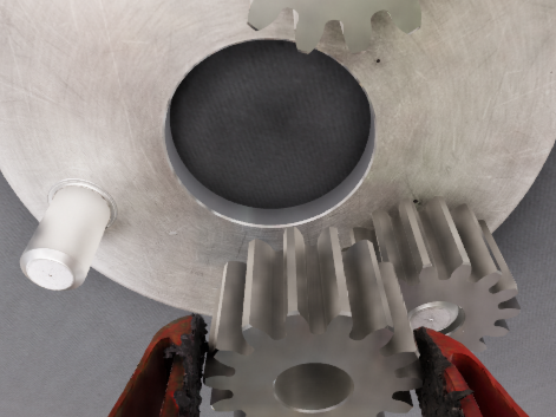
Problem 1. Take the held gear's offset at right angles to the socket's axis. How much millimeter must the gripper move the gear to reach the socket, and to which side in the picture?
7.9 mm to the left

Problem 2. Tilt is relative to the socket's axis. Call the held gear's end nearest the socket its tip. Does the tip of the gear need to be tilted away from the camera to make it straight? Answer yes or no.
no

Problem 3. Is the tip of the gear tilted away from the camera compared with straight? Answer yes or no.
yes

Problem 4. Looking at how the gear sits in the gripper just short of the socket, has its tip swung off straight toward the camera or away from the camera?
Its tip has swung 6° away from the camera.

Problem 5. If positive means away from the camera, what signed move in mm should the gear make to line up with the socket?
-24.2 mm

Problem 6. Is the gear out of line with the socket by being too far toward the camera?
No
